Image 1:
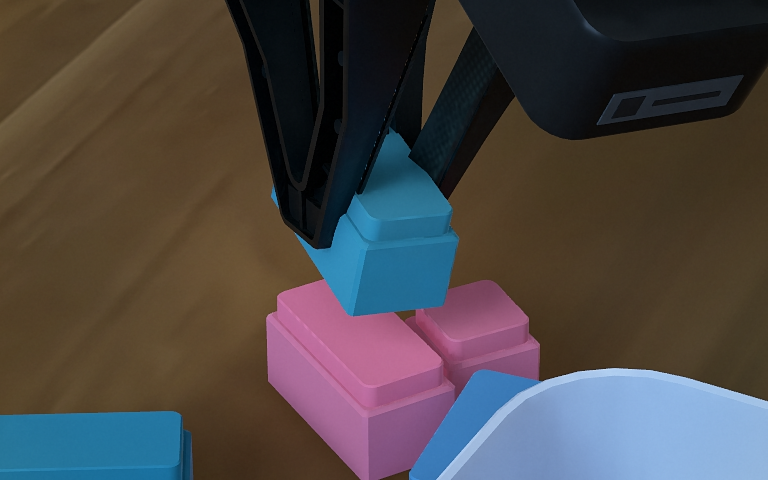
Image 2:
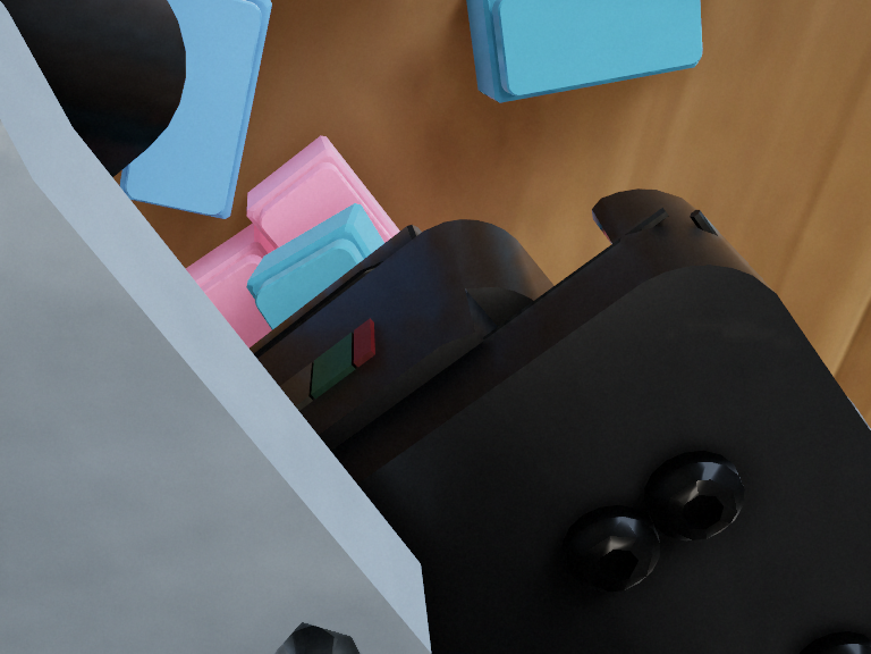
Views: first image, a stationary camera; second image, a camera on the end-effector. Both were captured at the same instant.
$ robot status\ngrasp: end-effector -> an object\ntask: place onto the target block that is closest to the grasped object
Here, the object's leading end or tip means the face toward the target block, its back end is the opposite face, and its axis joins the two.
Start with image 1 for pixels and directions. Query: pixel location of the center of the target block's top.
(359, 327)

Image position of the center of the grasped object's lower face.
(356, 250)

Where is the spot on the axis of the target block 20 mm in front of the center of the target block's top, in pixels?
(358, 238)

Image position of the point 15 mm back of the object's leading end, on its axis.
(369, 185)

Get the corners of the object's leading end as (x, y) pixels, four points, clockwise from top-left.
(269, 195), (363, 186), (446, 307), (348, 318)

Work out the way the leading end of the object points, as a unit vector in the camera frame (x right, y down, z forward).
[-0.17, 0.81, 0.55]

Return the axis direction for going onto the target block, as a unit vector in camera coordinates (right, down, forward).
[0.00, 0.85, 0.53]

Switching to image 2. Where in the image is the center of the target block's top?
(355, 268)

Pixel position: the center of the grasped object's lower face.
(370, 324)

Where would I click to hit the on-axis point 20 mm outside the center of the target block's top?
(366, 303)

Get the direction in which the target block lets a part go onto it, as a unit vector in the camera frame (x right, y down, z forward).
[-0.17, -0.34, 0.92]

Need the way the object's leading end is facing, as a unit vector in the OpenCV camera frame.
[0.01, -0.33, 0.94]

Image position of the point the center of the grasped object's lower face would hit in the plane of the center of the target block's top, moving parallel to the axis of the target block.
(362, 301)

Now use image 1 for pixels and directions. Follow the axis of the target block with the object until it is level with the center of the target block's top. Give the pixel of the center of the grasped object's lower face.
(356, 308)

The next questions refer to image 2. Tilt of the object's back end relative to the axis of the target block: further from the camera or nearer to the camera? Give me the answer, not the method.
nearer

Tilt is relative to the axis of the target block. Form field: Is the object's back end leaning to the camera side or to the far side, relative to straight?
The back end leans 4° to the camera side.

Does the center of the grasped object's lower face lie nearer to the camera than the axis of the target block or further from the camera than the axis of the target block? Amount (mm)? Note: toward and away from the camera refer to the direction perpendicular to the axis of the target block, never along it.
further, 7 mm

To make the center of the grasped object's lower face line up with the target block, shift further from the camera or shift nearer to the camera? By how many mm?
nearer, 7 mm

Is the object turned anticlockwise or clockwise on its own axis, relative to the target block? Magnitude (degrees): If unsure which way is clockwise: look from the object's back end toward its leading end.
clockwise, 6 degrees

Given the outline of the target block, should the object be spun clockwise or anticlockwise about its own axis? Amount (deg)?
anticlockwise, 6 degrees

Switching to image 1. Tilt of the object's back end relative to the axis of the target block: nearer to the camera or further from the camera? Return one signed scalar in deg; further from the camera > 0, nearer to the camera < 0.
-2

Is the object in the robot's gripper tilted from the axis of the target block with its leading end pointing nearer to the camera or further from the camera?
further
